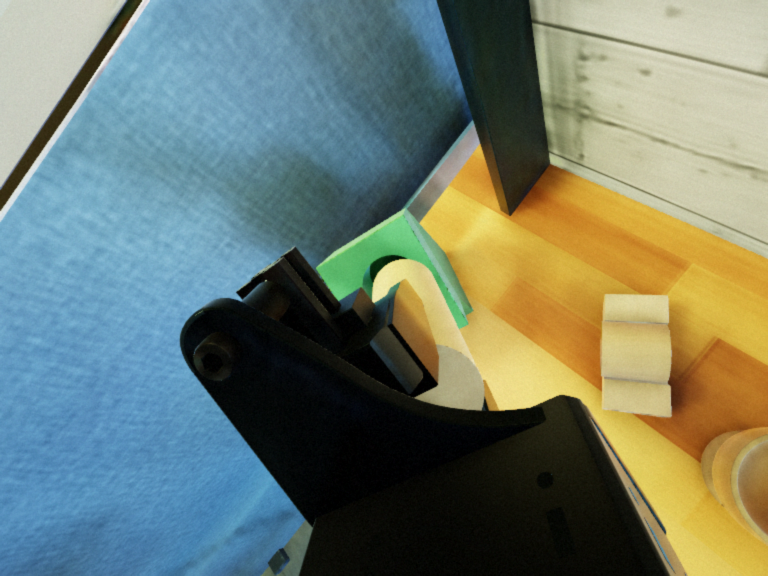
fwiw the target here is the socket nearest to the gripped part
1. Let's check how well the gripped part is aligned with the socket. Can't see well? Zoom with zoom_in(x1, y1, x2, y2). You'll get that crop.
zoom_in(330, 230, 470, 370)
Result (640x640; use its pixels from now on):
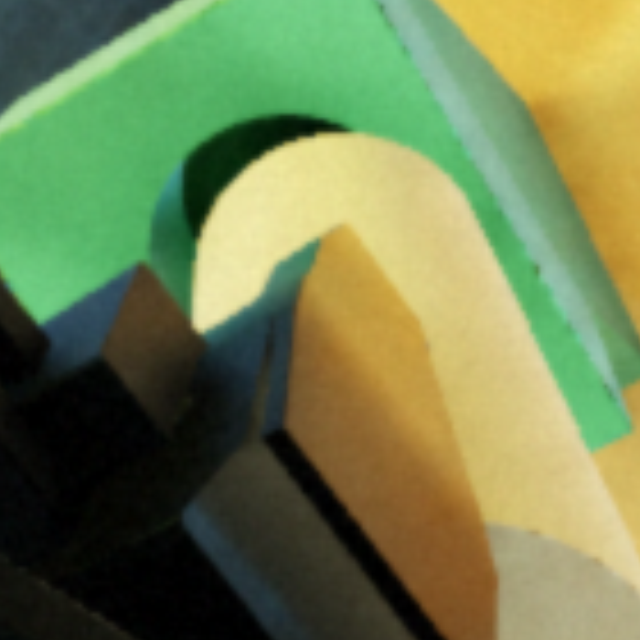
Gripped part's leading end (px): (341, 275)
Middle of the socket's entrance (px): (288, 253)
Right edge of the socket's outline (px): (430, 256)
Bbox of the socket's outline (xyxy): [148, 114, 430, 387]
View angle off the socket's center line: 15°
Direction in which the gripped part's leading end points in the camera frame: [-0.01, -0.29, 0.96]

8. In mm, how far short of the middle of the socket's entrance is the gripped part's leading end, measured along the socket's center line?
Unclear when looking along the axis: about 2 to 23 mm. A look from the side would help.
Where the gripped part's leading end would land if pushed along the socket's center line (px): (344, 246)

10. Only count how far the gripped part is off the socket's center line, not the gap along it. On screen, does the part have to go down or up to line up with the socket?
Down

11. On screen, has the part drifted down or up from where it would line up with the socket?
Up
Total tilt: 5°
